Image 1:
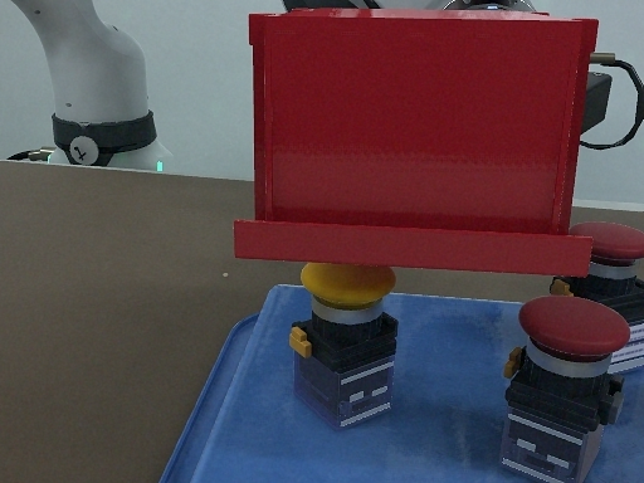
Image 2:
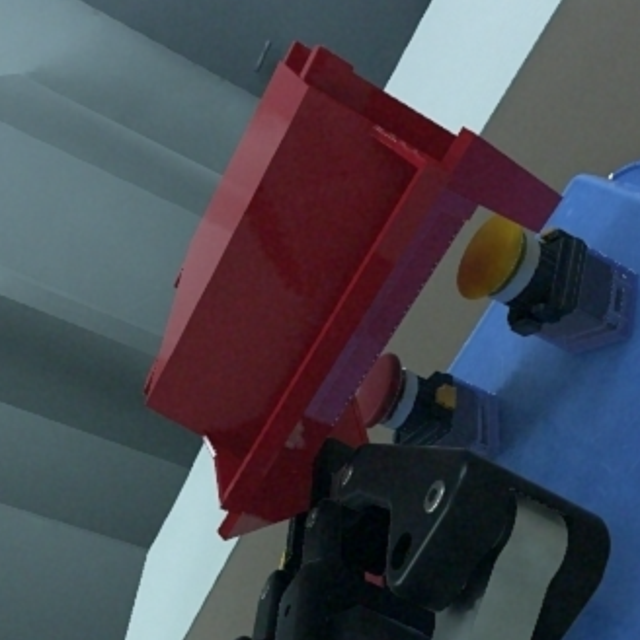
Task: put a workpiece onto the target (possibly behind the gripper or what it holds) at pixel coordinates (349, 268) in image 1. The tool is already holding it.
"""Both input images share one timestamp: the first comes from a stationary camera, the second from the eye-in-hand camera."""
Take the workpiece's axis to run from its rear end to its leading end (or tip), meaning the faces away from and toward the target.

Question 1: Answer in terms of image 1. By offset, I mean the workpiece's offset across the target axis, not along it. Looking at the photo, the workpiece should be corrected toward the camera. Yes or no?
Yes

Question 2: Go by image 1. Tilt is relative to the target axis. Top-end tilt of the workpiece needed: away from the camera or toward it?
The top end needs tilting 3° toward the camera.

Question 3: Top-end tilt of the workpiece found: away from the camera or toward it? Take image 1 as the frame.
The top end is tilted 3° away from the camera.

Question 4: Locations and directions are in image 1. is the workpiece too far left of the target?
no

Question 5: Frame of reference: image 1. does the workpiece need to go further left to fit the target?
yes

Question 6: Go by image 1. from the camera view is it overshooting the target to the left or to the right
to the right
